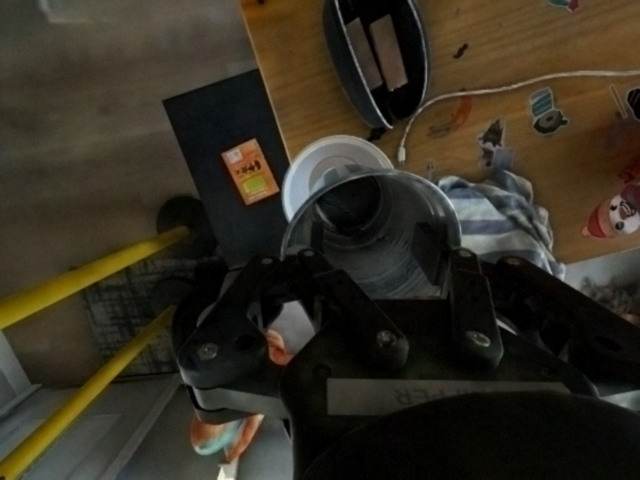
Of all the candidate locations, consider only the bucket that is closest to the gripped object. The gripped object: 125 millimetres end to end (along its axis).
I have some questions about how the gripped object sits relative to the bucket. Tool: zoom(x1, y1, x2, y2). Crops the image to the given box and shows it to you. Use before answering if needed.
zoom(260, 120, 460, 320)
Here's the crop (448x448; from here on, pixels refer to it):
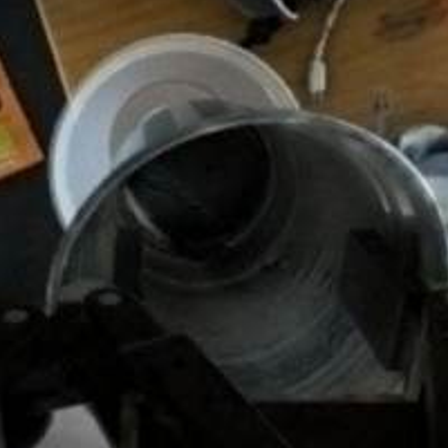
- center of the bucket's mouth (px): (179, 174)
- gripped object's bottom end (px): (193, 174)
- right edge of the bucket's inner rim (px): (305, 175)
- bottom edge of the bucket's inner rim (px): (176, 293)
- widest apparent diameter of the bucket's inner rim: 253 px
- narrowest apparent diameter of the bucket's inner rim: 246 px
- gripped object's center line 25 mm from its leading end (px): (199, 192)
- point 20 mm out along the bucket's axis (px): (180, 181)
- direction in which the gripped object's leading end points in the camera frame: [-0.01, -0.42, 0.91]
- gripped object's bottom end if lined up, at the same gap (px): (179, 176)
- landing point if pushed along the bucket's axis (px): (192, 173)
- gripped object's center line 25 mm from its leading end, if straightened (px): (196, 183)
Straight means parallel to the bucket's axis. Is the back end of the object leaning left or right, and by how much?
Right, 2.6°
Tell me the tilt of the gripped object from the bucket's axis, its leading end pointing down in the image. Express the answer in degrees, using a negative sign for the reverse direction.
-8.5
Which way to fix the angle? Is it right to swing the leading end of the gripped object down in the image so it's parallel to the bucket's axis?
yes
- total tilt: 8.9°
